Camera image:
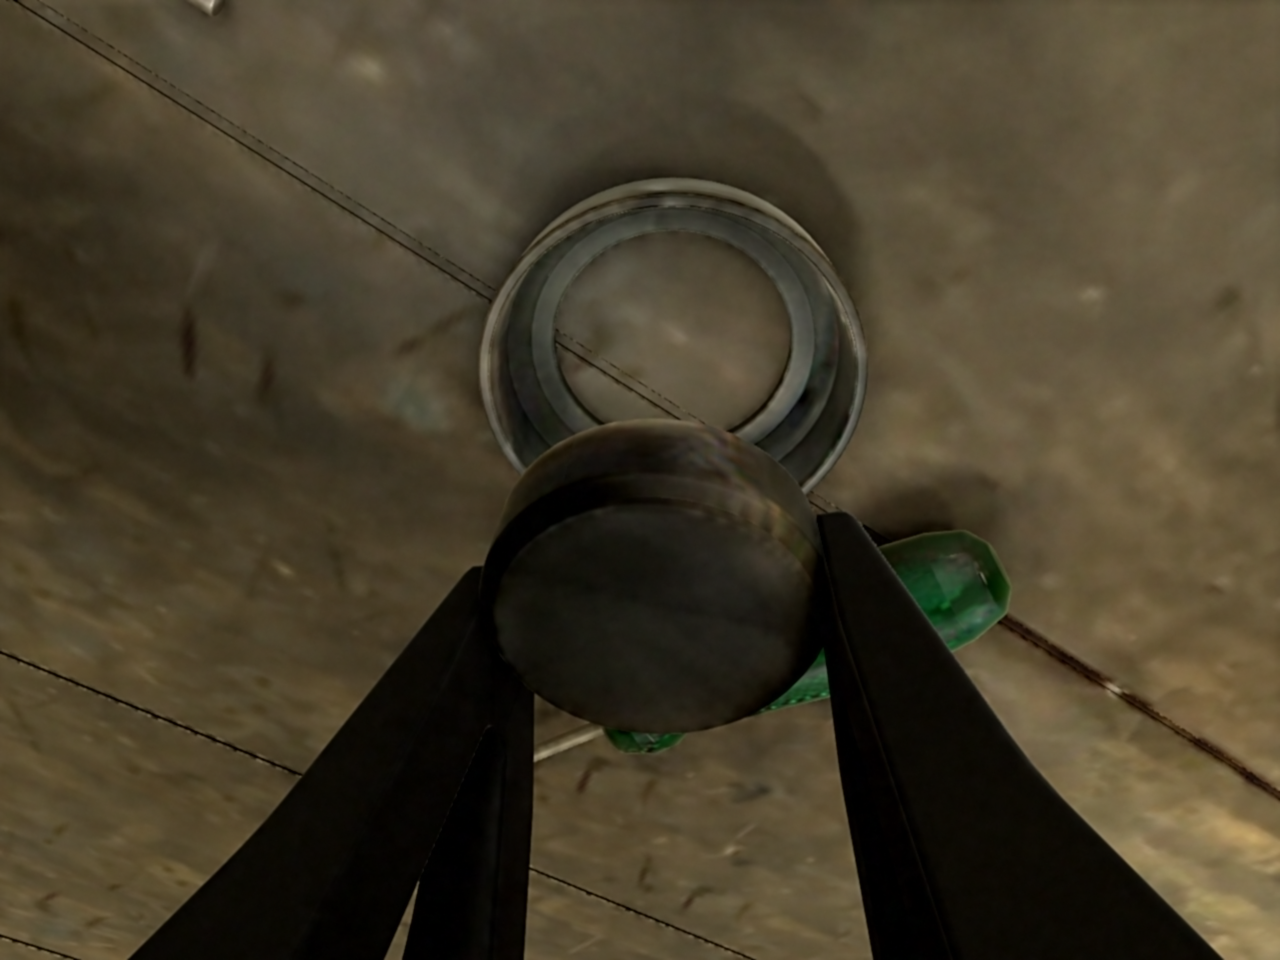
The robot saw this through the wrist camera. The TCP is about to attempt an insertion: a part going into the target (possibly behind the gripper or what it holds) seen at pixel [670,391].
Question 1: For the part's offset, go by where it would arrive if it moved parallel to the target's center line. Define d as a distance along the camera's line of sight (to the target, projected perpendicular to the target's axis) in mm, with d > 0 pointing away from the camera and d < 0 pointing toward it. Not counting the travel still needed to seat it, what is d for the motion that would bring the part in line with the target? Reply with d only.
11

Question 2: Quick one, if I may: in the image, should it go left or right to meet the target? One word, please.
right
